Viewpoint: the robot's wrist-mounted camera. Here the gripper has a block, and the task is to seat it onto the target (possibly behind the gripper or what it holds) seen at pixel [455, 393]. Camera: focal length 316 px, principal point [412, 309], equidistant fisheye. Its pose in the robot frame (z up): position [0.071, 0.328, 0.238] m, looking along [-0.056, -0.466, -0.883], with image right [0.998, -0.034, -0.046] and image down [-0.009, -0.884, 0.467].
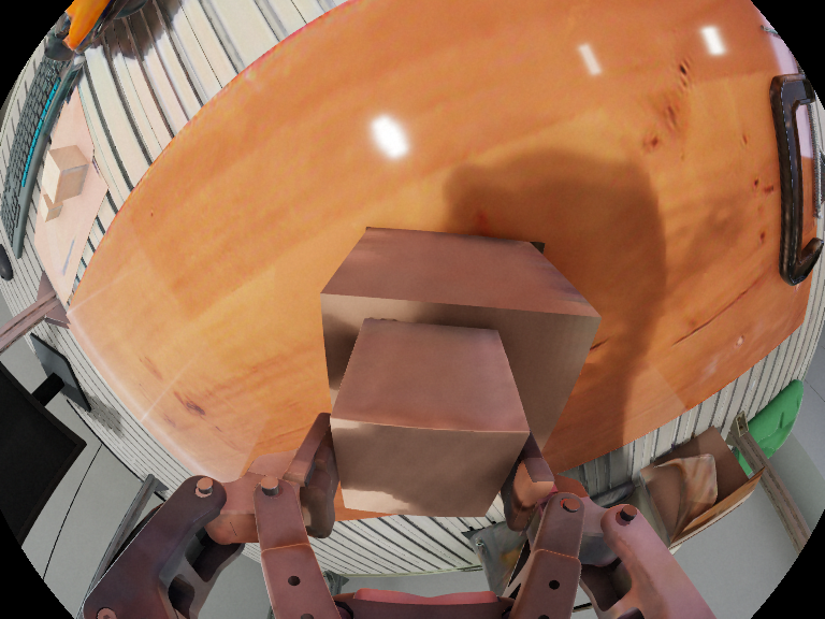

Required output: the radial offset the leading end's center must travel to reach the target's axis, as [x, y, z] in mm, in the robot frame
[15.1, -12.5, 0.0]
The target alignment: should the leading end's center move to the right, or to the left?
Right
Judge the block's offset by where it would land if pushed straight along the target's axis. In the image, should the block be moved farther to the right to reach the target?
Yes
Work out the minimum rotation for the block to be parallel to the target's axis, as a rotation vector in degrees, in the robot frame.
[0, 0, 0]
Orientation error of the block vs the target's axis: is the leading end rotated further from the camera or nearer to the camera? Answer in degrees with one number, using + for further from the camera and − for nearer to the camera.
0
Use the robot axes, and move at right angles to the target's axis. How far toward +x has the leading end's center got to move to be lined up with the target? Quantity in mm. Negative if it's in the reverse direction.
15
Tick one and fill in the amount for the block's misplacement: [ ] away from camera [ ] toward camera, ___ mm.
Toward camera, 13 mm
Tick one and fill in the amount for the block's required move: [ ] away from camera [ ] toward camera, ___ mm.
Away from camera, 13 mm
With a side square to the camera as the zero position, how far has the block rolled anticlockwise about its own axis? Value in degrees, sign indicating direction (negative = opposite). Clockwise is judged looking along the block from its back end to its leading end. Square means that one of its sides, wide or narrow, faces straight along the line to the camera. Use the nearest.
-5
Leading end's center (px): [425, 376]
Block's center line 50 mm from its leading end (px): [422, 462]
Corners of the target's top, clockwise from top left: [319, 292], [602, 316], [541, 451], [336, 441]
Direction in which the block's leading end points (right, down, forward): [0.05, -0.47, 0.88]
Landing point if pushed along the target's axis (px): [425, 374]
